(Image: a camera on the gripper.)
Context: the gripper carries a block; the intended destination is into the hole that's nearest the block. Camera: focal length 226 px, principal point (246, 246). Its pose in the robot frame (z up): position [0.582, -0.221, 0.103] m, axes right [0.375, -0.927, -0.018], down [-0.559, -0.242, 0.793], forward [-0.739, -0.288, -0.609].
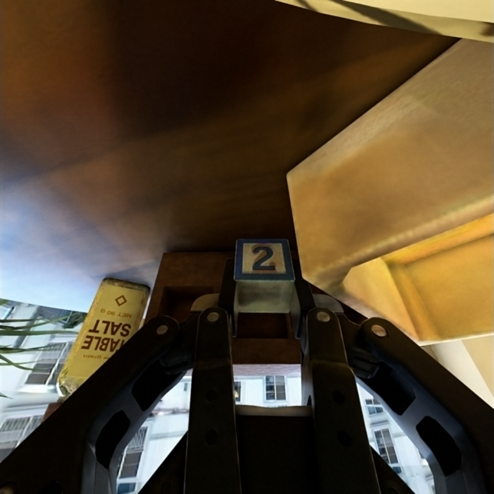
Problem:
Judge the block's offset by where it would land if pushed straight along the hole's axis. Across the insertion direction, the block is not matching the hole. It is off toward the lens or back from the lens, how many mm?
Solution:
Back from the lens, 8.1 mm.
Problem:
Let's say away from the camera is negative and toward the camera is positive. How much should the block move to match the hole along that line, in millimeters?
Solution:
+8.1 mm
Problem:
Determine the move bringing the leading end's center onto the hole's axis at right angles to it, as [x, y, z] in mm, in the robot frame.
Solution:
[-0.1, 0.2, 8.1]
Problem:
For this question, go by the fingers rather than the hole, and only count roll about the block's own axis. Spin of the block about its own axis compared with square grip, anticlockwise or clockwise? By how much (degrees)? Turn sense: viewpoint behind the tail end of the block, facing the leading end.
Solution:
0°
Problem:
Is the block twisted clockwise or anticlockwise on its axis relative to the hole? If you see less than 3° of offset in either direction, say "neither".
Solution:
neither
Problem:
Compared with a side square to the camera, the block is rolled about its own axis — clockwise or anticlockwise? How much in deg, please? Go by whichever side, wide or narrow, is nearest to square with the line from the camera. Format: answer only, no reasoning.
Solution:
anticlockwise, 4°
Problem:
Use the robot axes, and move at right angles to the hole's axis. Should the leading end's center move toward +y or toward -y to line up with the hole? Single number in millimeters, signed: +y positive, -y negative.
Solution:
0.2
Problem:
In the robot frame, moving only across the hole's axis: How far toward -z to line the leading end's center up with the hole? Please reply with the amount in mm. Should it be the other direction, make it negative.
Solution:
-8.1
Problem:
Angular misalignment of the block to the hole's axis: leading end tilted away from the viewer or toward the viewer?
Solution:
toward
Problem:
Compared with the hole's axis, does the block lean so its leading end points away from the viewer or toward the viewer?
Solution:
toward
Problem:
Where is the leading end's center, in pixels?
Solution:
(262, 291)
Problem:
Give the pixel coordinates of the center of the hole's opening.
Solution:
(261, 309)
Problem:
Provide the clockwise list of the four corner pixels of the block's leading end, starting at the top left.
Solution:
(239, 271), (283, 271), (289, 313), (237, 313)
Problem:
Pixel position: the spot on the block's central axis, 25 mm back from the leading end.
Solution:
(263, 263)
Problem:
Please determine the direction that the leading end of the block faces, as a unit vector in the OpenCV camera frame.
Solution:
[0.02, 0.73, 0.69]
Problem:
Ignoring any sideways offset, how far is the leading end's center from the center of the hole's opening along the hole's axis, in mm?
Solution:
9.6 mm
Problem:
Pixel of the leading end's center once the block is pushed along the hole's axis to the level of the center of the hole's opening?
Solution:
(261, 297)
